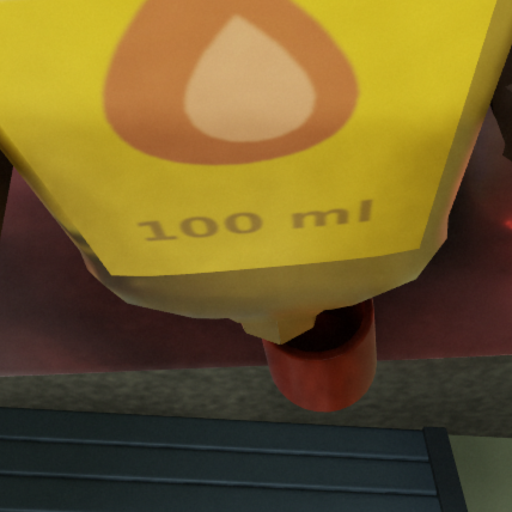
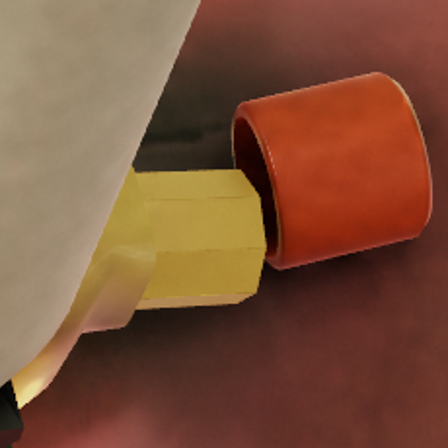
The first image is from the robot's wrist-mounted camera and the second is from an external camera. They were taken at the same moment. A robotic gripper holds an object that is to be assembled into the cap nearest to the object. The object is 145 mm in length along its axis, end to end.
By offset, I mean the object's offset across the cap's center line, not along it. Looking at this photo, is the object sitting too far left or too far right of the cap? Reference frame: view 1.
It's sitting too far left.
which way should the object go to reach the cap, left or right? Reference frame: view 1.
right
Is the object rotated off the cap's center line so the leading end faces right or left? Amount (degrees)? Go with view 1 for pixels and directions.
left, 1.2°
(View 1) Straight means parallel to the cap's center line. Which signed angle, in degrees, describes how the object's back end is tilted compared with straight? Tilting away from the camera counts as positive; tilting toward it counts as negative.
-15.9°
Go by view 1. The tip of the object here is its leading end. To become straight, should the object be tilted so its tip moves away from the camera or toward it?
It should be tilted so its tip moves toward the camera.
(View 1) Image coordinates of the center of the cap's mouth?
(313, 304)
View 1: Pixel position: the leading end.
(276, 295)
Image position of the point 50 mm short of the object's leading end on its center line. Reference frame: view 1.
(252, 159)
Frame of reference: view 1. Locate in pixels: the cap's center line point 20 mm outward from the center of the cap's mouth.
(303, 233)
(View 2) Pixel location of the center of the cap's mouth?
(255, 187)
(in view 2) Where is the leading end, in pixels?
(238, 236)
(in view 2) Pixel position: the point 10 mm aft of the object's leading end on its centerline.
(159, 240)
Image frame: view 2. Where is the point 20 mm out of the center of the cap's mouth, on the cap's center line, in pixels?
(92, 225)
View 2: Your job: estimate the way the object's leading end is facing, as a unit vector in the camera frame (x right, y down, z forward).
[0.89, -0.01, 0.45]
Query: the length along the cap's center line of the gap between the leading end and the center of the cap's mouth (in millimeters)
4.1 mm
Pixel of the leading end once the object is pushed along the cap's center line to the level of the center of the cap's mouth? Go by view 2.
(271, 228)
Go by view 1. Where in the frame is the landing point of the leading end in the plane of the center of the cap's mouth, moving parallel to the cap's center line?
(278, 308)
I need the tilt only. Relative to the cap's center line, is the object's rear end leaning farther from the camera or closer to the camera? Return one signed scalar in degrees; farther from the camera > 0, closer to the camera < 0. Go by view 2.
-12.4
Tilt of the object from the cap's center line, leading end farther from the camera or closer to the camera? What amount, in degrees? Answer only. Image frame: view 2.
farther, 12.4°
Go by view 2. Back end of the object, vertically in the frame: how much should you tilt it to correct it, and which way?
10.0°, down
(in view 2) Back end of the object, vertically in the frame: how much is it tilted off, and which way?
10.0°, up
